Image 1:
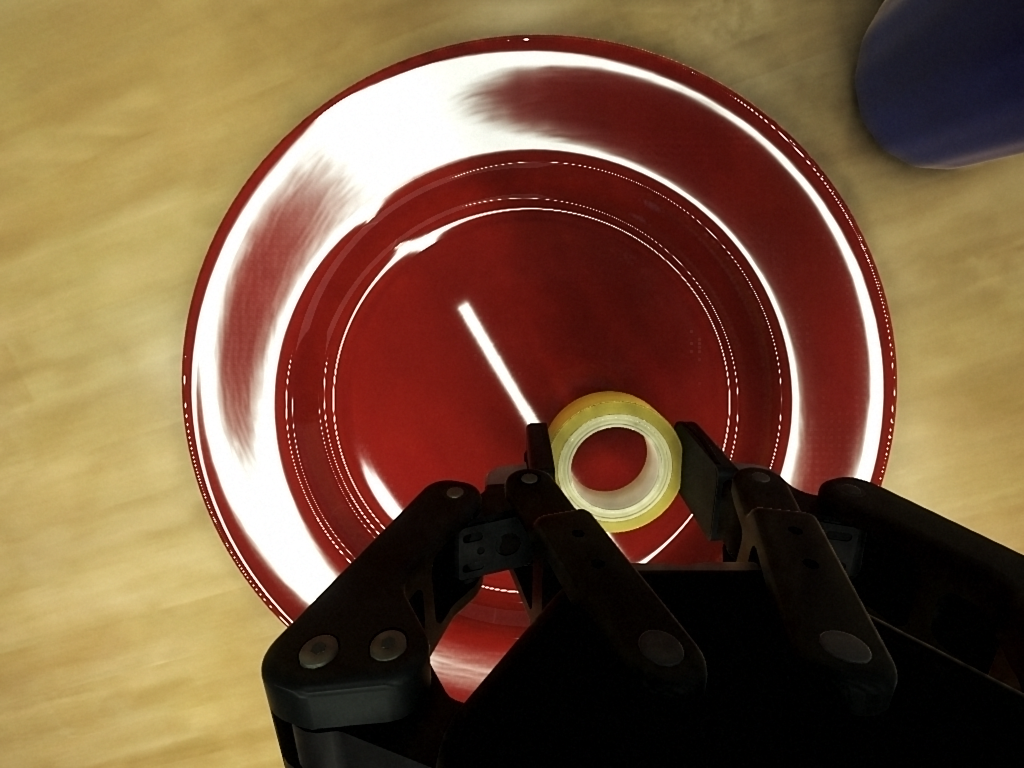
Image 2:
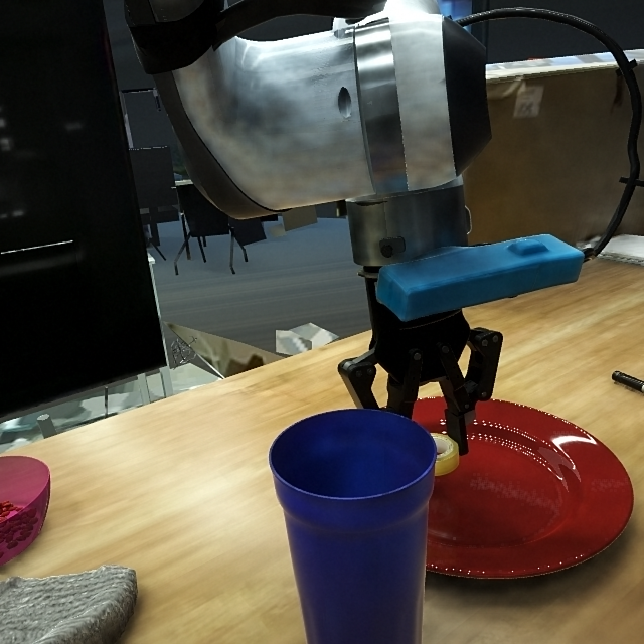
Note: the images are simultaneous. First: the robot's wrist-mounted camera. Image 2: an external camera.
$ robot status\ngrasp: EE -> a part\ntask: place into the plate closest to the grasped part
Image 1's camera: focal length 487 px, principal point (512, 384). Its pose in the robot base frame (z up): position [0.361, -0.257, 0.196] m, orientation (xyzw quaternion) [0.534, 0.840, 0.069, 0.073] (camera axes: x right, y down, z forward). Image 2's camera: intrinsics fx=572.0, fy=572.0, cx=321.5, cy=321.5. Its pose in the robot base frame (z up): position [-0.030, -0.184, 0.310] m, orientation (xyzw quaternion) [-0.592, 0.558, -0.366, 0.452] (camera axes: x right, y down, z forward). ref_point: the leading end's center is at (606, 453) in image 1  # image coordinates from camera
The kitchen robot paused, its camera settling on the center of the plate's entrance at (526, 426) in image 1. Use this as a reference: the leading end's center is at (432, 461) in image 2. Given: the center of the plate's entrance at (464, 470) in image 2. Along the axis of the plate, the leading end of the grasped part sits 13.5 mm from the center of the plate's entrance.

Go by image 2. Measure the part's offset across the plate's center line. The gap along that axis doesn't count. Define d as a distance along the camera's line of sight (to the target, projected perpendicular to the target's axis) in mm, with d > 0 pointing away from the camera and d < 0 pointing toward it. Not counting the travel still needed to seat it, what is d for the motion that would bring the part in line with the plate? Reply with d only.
9.3
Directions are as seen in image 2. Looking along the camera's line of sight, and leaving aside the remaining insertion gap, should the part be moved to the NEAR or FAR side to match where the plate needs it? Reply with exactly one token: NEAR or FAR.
FAR
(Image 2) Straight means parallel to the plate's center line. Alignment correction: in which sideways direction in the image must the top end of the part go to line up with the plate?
Right
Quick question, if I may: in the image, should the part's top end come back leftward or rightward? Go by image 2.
It should come back 3° rightward.
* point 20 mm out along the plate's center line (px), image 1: (525, 442)
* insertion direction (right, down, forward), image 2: [0.07, 0.94, 0.32]
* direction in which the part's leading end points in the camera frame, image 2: [0.13, 0.94, 0.32]
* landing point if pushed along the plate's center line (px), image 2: (432, 474)
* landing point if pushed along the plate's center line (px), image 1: (601, 441)
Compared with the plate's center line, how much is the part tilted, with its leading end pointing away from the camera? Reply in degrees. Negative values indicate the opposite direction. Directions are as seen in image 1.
-2
